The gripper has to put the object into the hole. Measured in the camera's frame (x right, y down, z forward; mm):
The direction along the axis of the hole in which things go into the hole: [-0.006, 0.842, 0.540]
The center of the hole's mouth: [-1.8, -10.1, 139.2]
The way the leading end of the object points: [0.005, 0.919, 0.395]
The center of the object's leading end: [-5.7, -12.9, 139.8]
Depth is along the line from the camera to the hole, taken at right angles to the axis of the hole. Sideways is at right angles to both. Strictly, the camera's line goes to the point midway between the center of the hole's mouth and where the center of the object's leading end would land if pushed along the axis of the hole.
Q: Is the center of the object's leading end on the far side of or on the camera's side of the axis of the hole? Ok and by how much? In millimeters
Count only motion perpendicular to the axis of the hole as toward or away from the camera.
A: far side, 2.1 mm
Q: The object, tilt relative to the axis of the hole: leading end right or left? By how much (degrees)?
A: 0°
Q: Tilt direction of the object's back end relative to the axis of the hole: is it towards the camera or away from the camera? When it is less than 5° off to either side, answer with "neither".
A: away
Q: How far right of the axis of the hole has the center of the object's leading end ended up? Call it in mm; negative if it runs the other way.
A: -3.8
